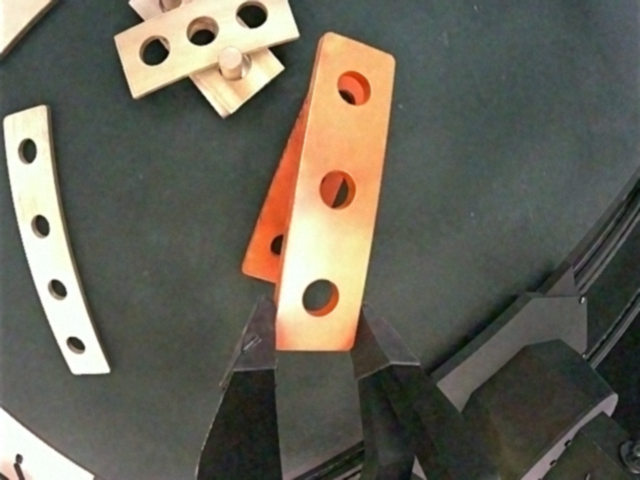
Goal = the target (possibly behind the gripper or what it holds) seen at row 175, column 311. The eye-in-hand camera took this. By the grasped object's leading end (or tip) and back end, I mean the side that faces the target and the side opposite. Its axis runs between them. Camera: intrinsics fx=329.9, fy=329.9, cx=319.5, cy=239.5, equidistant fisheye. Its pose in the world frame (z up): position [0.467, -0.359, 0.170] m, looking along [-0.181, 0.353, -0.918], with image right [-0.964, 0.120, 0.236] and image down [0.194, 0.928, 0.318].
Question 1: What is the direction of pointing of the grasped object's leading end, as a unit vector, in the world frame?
[0.15, 0.18, -0.97]

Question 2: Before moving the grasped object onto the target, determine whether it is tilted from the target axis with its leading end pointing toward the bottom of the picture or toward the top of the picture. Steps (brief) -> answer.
Leading end at (334,191)
10 mm back along its center line: (346,191)
If it were straight, that would be at (343,197)
The difference has a component of 6.0 px toward the top of the picture
At about 3.14 px/mm, that's 6.0 / 3.14 = 1.9 mm
Its back end leans asin(1.9 / 10) = 11° that way, so its leading end points toward the bottom of the picture
Final answer: down

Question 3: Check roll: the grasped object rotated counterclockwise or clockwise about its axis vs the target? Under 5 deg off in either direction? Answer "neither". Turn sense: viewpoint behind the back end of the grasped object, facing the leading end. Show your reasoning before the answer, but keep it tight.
Across its leading end, its midline runs from (308,344) to (357,49)
Matched to the target, that would run from (285,342) to (377,58)
So it's rolled about 9° counterclockwise
Final answer: counterclockwise

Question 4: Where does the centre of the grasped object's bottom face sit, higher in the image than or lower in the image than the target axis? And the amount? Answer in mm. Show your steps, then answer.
Leading end at (334,191), target at (311,175)
Gap along the axis ≈ 38.8 mm
Pushed straight on, it lands at (310,176)
Its miss has a component of 0.5 px toward the bottom of the picture
Scale that way ≈ 2.18 px/mm
Offset = 0.5 / 2.18 = 0.2 mm
Final answer: lower, 0.2 mm

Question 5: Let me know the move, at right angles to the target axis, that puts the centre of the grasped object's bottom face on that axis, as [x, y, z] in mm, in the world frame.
[-0.4, -0.2, 0.0]

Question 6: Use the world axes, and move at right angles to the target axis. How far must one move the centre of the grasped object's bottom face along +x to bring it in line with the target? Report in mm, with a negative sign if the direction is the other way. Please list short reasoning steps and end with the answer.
Move right ≈ 0.4 mm, along [-0.99, 0.12, 0.00]
Move toward the bottom of the picture ≈ -0.2 mm, along [0.12, 0.99, 0.00]
x: 0.4 × -0.99 + -0.2 × 0.12 = -0.4 mm
Final answer: -0.4

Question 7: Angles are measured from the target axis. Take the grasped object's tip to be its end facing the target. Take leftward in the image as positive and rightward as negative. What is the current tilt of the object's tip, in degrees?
7°

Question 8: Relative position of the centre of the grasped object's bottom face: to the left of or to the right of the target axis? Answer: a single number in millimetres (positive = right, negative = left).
-0.4

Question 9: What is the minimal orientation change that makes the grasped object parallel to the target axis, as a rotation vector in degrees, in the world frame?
[-10, 9, 0]

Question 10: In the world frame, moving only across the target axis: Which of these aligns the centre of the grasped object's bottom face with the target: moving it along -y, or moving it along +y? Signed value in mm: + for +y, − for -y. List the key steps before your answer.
Move right ≈ 0.4 mm, along [-0.99, 0.12, 0.00]
Move toward the bottom of the picture ≈ -0.2 mm, along [0.12, 0.99, 0.00]
y: 0.4 × 0.12 + -0.2 × 0.99 = -0.2 mm
Final answer: -0.2

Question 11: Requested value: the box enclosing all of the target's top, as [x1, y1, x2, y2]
[239, 52, 384, 290]

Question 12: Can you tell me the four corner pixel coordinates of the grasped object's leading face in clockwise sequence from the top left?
(319,36), (391,63), (345,344), (267,343)

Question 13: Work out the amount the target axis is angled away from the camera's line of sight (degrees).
14 deg

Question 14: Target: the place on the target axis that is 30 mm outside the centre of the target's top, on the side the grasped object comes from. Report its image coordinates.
(328,186)

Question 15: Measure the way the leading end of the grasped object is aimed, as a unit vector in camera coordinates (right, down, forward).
[-0.35, -0.12, 0.93]
